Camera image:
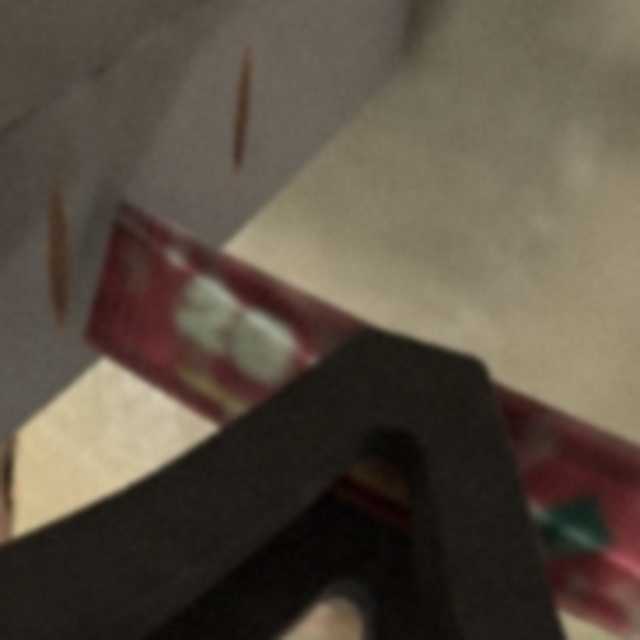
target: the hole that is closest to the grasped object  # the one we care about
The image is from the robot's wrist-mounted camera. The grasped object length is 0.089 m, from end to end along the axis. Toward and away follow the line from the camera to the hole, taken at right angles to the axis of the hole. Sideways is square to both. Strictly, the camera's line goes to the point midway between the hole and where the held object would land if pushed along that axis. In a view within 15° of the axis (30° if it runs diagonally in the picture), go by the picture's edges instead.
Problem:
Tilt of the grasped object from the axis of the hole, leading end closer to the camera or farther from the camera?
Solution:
Closer
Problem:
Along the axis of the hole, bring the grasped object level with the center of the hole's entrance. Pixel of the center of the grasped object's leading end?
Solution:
(64,252)
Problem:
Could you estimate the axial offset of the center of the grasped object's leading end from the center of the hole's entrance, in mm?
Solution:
5.9
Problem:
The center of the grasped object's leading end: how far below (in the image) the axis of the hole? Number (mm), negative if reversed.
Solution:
-1.5
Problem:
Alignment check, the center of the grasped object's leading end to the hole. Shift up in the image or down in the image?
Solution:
Down
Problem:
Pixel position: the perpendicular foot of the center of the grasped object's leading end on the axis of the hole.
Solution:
(92,282)
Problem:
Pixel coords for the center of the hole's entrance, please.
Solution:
(58,262)
